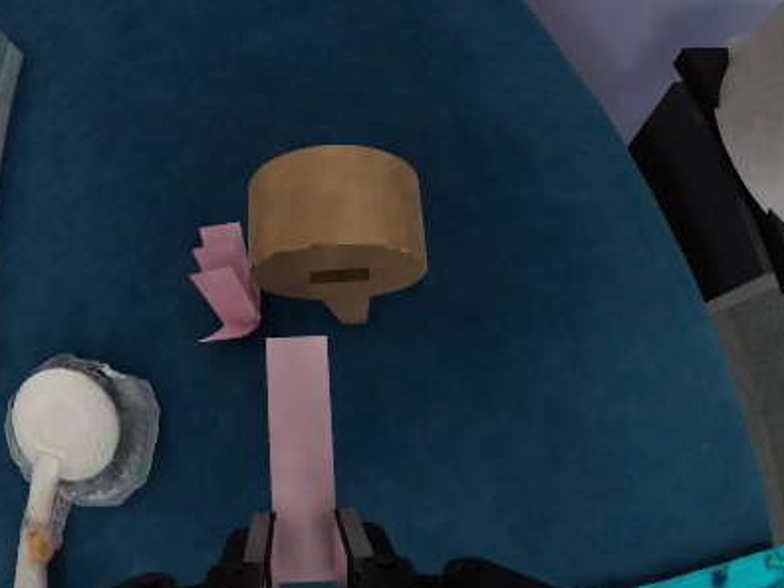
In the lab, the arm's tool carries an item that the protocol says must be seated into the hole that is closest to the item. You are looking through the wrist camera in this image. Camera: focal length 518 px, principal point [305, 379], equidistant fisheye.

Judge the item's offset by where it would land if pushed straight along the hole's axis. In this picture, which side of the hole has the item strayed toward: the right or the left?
It has strayed toward the left.
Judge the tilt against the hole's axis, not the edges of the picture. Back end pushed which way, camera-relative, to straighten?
Away from the camera.
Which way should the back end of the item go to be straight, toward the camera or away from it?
Away from the camera, by 4°.
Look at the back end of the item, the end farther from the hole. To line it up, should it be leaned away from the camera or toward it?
Away
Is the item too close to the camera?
Yes.
